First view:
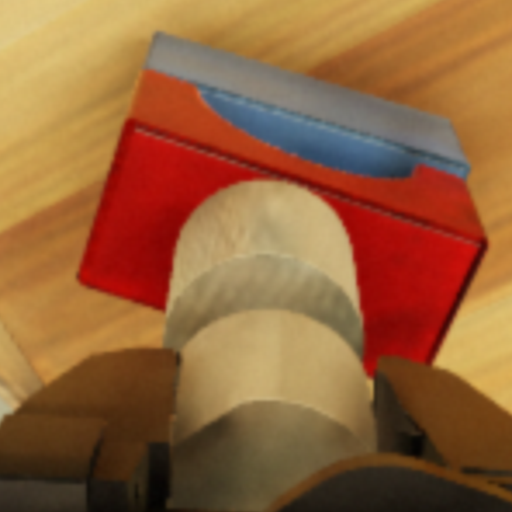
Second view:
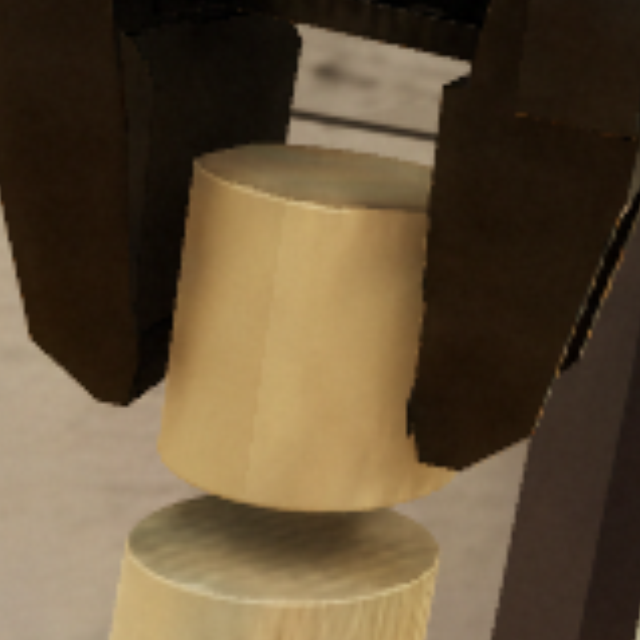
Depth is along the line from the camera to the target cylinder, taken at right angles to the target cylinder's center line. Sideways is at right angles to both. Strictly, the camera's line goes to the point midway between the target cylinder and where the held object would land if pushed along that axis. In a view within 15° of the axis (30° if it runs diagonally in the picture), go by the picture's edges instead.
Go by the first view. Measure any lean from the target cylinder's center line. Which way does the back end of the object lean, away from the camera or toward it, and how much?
Toward the camera, 4.8 degrees.
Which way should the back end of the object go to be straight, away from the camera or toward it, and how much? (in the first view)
Away from the camera, 4.8 degrees.
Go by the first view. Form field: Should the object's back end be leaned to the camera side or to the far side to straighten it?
The back end should be leaned 4.8° to the far side.
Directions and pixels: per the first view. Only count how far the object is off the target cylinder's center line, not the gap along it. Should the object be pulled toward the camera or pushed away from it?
pulled
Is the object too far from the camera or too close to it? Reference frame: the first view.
Too far from the camera, by 5.0 mm.
